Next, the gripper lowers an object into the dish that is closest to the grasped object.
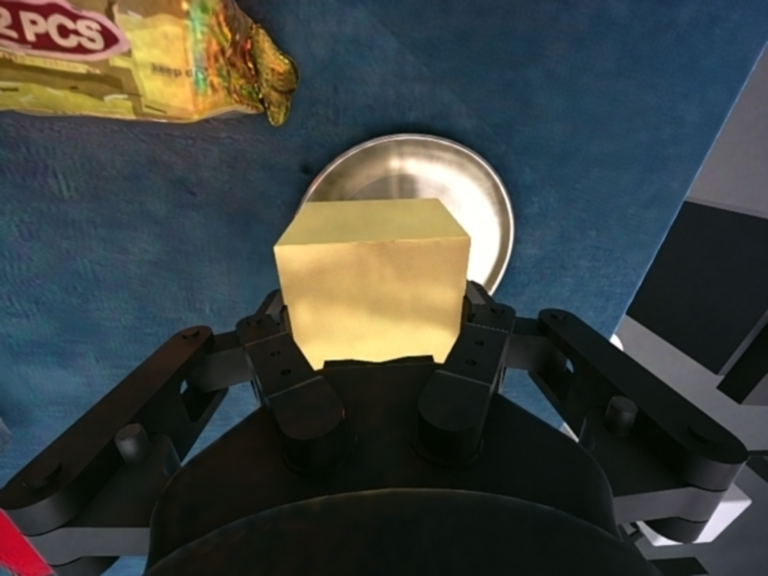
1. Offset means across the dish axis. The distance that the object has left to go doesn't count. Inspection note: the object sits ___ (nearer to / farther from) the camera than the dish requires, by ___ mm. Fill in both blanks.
Nearer to, 7.0 mm
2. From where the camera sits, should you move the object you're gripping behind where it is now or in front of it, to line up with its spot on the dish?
Behind
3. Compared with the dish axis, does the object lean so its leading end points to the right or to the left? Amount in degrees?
3.6 degrees right
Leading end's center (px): (374, 259)
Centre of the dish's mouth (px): (406, 258)
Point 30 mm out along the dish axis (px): (416, 279)
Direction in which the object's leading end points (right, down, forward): [-0.05, -0.46, 0.89]
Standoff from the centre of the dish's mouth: 3.2 mm
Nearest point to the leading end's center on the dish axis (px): (407, 260)
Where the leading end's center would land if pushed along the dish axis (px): (374, 257)
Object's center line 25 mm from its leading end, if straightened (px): (379, 277)
